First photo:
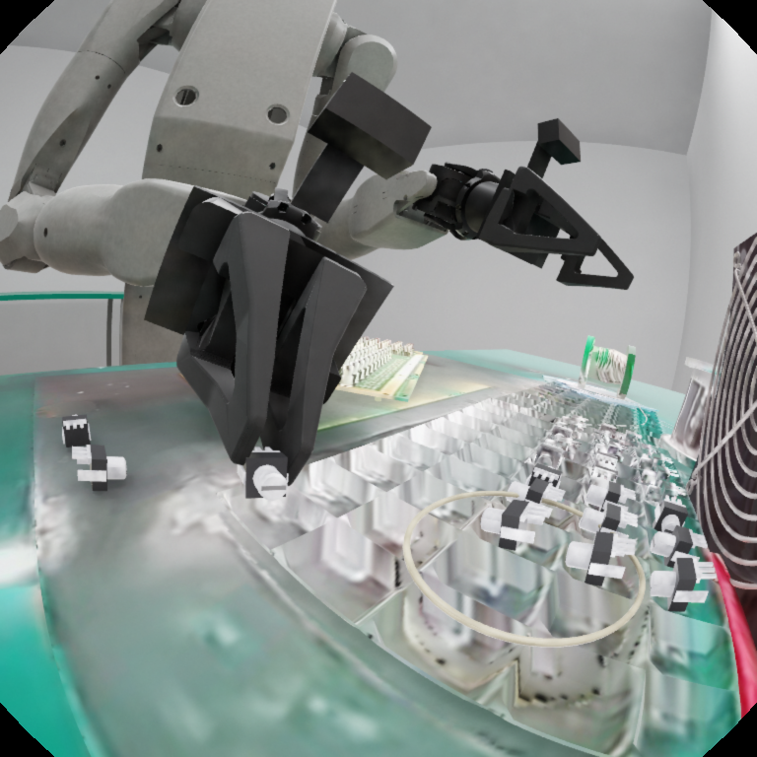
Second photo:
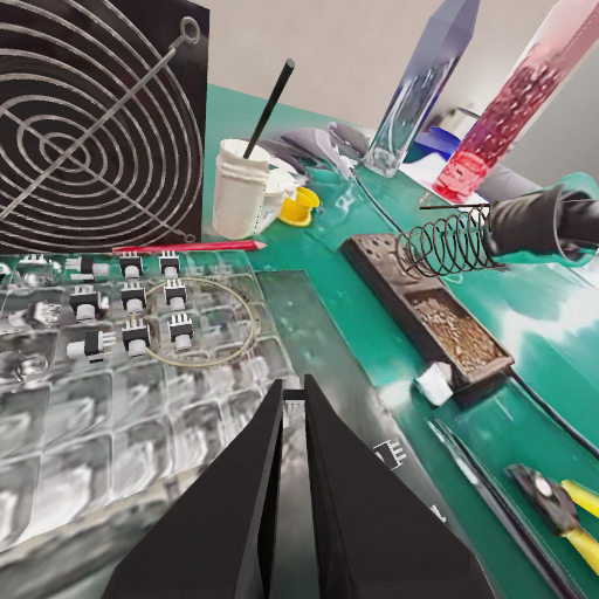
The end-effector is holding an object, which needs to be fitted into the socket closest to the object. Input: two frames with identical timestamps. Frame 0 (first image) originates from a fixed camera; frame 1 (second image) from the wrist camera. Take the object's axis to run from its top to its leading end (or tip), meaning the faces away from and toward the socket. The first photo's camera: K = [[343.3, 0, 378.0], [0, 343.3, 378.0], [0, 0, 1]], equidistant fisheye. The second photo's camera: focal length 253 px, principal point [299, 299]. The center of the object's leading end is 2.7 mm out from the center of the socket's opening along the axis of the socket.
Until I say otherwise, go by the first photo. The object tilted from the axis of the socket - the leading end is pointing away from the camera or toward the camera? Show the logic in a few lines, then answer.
If it were straight, the object would be seen about 57° from end-on
It's seen about 68° from end-on
Its top leans 68 - 57 = 11° away from the camera, so its leading end points toward the camera
Final answer: Toward
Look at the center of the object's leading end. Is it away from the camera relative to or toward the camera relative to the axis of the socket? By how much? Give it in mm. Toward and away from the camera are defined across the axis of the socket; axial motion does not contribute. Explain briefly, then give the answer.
The first photo: leading end at [263, 494], socket at [273, 507]
The second photo: leading end at [290, 398], socket at [284, 396]
Let g be the gap along the axis, d the offset away from the first photo's camera, and s the offset to the right in the first photo
s ≈ -2.5 mm
In the first photo it looks 3.0 mm out along the axis: 0.82 g + 0.57 d + 0.01 s = 3.0
In the second photo it looks 0.7 mm out along the axis: 0.44 g - 0.84 d - 0.32 s = 0.7
Solving: g = 2.6 mm, d = 1.5 mm
Final answer: Away, 1.5 mm
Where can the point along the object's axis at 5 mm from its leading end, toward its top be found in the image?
[264, 474]
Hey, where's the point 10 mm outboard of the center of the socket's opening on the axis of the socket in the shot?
[274, 470]
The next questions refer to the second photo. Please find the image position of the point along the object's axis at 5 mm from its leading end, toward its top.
[293, 396]
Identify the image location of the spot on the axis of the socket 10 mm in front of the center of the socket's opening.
[290, 387]
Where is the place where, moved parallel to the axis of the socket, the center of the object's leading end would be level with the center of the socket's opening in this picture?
[289, 401]
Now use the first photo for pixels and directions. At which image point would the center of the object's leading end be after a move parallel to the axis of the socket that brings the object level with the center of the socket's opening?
[263, 503]
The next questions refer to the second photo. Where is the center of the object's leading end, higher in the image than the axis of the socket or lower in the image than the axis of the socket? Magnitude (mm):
Lower, 1.9 mm
